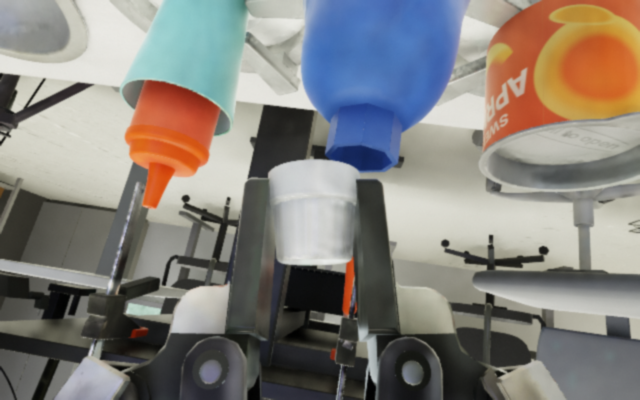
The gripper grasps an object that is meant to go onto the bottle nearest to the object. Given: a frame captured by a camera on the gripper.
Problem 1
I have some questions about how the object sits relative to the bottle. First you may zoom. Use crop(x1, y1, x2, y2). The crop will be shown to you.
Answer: crop(200, 70, 470, 340)
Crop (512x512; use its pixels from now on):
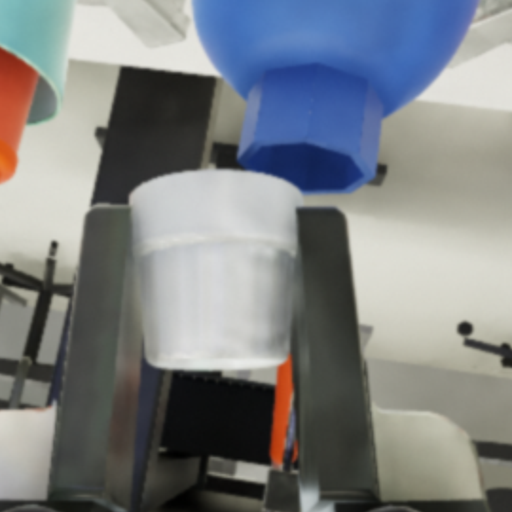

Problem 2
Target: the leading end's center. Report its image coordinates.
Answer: (216, 198)

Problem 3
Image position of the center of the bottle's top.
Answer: (305, 169)

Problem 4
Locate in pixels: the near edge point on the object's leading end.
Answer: (215, 166)

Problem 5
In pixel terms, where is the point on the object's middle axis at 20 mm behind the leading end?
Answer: (216, 338)

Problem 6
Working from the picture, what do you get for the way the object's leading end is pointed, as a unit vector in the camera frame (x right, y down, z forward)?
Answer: [-0.01, -0.96, 0.26]

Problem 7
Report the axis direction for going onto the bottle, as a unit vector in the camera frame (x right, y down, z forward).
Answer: [0.16, -0.95, 0.28]

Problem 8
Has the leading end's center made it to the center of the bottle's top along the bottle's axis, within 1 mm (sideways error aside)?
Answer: no

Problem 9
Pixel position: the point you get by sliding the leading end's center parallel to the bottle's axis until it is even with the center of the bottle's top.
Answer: (222, 162)

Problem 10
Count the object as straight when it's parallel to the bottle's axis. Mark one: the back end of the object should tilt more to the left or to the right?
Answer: left

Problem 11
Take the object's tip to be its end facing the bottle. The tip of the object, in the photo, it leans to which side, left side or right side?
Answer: left

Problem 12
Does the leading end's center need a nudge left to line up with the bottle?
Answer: no

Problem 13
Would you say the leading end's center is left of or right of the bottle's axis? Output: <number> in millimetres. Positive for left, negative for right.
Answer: 11.9
